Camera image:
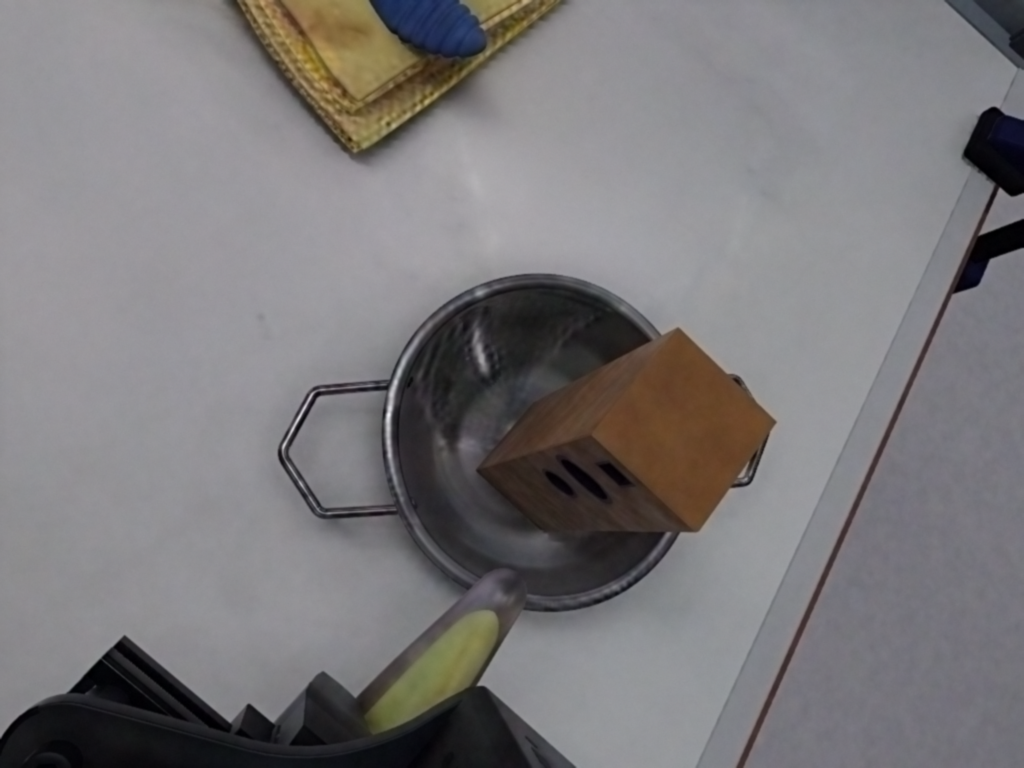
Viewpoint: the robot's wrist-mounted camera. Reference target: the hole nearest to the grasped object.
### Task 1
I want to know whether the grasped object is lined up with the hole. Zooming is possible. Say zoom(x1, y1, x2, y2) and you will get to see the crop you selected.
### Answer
zoom(380, 390, 740, 750)
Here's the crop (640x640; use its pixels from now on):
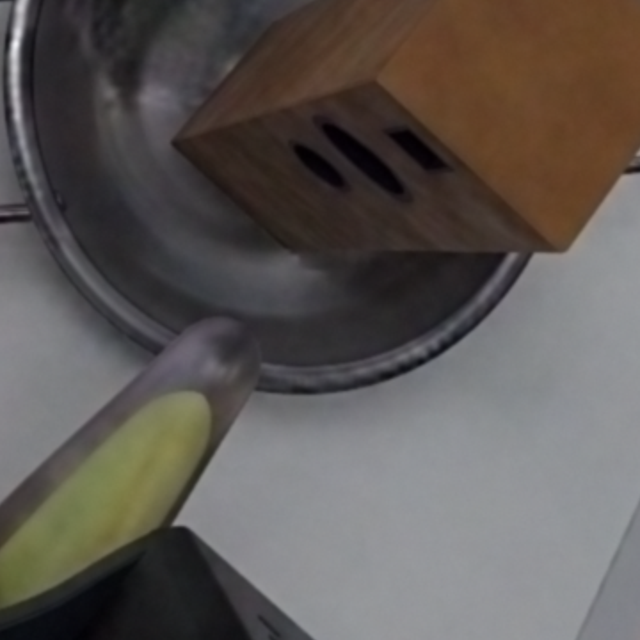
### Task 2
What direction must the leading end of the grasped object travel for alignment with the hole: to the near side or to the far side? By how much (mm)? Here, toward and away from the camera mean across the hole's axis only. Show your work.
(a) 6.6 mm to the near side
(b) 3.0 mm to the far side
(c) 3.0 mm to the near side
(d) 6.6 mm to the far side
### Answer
Leading end at [248, 326], hole at [363, 159]
Gap along the axis ≈ 25.9 mm
Pushed straight in, it lands at [378, 162]
Its miss has a component of 6.7 px to the near side
Scale that way ≈ 2.24 px/mm
Offset = 6.7 / 2.24 = 3.0 mm
=> b
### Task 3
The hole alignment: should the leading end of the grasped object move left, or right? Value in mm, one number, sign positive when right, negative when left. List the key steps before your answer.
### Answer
Leading end at [248, 326], hole at [363, 159]
Gap along the axis ≈ 25.9 mm
Pushed straight in, it lands at [378, 162]
Its miss has a component of 13.5 px right
Scale that way ≈ 8.04 px/mm
Offset = 13.5 / 8.04 = 1.7 mm
=> -1.7
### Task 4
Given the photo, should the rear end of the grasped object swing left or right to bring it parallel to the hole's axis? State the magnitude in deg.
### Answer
3° right
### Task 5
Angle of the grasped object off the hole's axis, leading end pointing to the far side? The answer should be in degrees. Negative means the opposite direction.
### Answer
-4
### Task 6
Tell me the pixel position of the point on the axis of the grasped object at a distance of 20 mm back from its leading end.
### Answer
[132, 459]
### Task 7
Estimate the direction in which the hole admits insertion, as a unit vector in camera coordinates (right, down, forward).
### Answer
[0.63, -0.71, 0.31]
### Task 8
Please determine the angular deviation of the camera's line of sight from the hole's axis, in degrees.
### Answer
74
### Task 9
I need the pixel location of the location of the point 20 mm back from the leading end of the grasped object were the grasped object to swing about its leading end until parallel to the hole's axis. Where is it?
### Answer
[138, 465]
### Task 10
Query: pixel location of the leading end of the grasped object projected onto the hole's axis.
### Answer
[235, 320]
